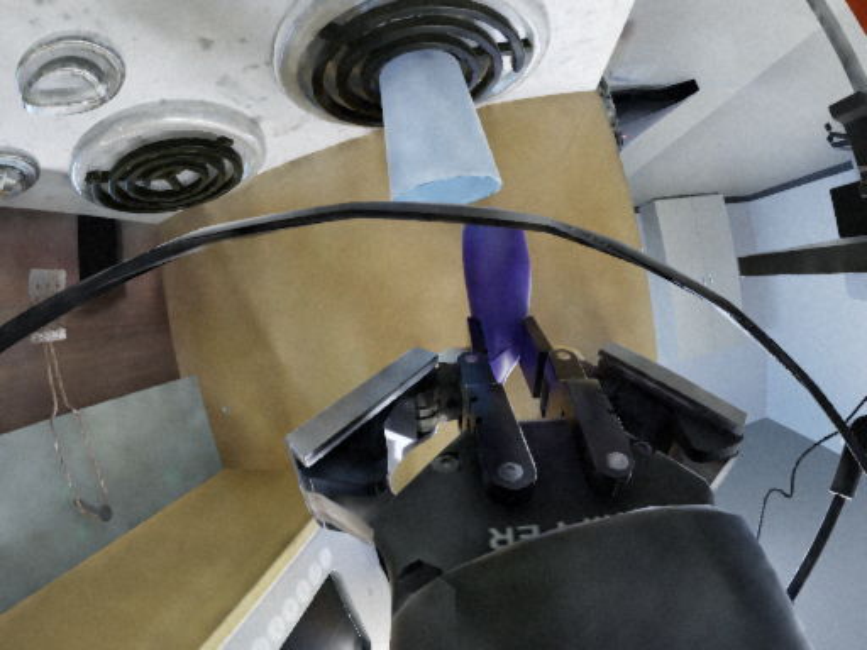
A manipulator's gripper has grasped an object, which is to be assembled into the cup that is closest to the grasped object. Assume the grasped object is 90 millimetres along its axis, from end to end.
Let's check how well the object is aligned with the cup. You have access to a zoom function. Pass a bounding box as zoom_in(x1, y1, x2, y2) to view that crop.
zoom_in(360, 150, 640, 430)
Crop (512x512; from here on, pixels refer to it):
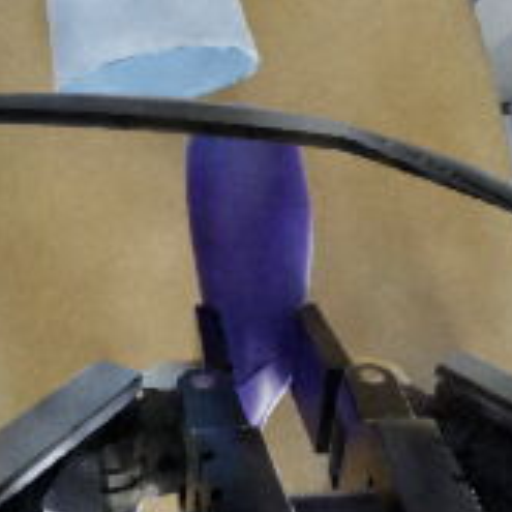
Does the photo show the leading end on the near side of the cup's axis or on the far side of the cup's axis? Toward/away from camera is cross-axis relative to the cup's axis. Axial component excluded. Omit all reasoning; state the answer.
far side
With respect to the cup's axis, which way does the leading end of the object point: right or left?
right
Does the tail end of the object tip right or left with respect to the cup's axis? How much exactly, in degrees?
left, 6°
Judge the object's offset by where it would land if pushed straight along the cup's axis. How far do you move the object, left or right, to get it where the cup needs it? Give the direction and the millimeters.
17.7 mm left
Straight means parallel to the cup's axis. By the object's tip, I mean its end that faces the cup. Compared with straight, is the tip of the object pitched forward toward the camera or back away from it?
The tip is pitched back away from the camera.
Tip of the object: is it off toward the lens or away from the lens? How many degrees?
Away from the lens, 4°
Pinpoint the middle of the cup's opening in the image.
(158, 82)
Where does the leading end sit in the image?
(236, 105)
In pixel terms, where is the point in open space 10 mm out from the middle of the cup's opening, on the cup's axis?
(166, 122)
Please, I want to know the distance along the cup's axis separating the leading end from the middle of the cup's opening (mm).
5.2 mm
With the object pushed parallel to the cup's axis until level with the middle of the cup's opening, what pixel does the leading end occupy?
(232, 86)
